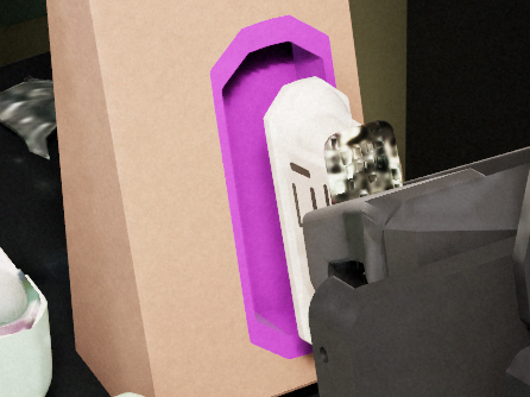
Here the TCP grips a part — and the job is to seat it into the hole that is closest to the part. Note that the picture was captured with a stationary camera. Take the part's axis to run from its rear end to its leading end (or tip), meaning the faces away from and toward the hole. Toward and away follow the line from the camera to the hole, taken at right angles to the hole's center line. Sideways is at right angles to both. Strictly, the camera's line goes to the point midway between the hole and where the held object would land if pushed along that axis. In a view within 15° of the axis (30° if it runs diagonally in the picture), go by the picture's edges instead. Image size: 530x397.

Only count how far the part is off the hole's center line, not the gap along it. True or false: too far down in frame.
True

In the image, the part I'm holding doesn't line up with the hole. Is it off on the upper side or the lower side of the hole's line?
lower

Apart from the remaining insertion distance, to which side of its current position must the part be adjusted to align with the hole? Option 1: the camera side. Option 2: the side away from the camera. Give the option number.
1

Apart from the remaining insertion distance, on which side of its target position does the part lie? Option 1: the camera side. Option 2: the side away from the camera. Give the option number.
2

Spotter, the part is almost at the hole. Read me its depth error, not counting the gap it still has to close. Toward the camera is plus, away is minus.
-3.6 mm

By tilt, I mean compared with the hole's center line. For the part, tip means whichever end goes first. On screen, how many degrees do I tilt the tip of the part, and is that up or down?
3°, up

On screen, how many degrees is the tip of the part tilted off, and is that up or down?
3°, down

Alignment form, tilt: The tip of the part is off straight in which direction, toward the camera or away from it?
The tip is off straight by 3° away from the camera.

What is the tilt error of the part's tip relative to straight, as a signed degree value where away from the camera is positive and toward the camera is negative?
+3°

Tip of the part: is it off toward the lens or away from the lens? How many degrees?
Away from the lens, 3°
